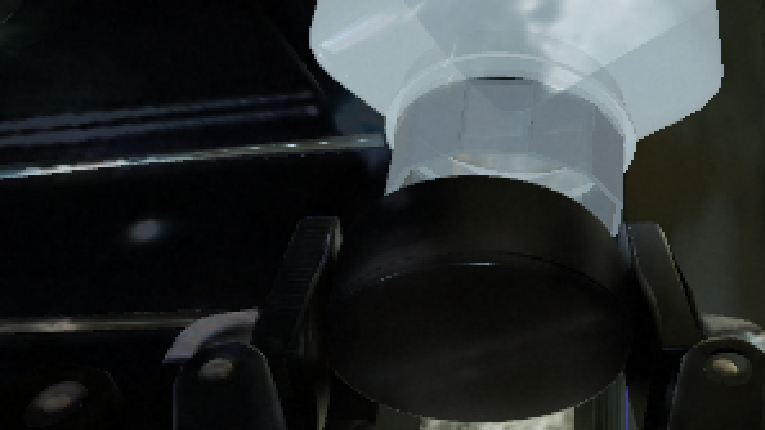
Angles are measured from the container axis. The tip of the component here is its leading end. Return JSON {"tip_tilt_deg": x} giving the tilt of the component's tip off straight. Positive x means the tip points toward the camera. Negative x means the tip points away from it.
{"tip_tilt_deg": -13}
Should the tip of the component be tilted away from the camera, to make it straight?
No
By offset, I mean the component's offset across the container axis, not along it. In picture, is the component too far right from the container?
No
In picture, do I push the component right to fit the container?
Yes
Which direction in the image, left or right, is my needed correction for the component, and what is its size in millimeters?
Right, 3.6 mm
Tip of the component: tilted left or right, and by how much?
Left by 4°
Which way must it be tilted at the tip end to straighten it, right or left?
right
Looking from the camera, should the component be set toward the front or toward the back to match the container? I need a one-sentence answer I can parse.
It should be set toward the back.
